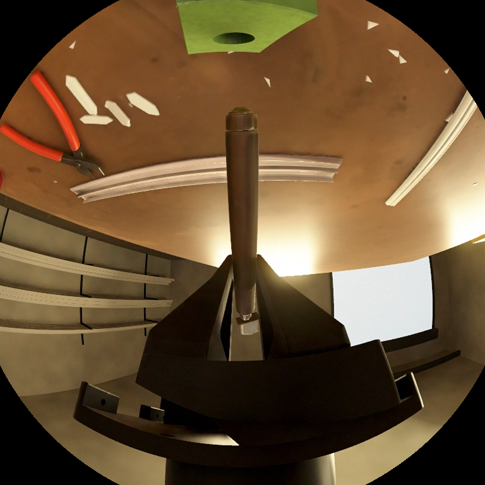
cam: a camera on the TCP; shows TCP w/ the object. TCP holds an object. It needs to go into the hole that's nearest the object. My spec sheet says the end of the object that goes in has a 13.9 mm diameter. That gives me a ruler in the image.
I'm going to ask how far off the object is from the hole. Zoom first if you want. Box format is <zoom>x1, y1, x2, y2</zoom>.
<zoom>100, 0, 320, 220</zoom>
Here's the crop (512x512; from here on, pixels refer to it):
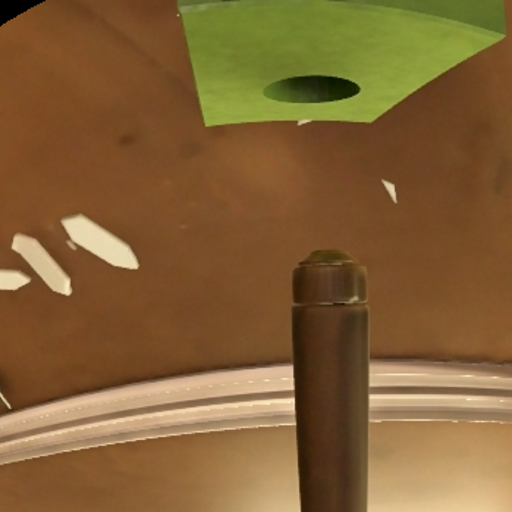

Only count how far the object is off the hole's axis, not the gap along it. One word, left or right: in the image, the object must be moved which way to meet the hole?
left

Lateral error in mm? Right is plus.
2 mm

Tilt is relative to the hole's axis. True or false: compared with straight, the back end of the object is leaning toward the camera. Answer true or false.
true

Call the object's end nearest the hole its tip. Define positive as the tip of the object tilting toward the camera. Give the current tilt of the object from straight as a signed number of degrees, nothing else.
-6.5

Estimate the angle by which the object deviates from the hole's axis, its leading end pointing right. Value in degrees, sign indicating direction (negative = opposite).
0.1

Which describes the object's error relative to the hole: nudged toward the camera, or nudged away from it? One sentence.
It's nudged away from the camera.

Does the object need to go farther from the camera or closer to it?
Closer to the camera, by 4 mm.

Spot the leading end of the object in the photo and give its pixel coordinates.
(328, 250)

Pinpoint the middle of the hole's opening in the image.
(311, 90)

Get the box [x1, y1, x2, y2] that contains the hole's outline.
[262, 75, 360, 103]

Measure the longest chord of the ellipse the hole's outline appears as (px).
98 px

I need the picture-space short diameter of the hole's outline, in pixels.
28 px

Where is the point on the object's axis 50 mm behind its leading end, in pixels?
(333, 497)

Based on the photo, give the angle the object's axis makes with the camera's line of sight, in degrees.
84.5 degrees

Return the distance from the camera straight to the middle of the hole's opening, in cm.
8.5 cm

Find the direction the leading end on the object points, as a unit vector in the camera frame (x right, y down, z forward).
[-0.02, -0.81, -0.58]

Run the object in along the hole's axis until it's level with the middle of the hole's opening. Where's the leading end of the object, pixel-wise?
(325, 96)
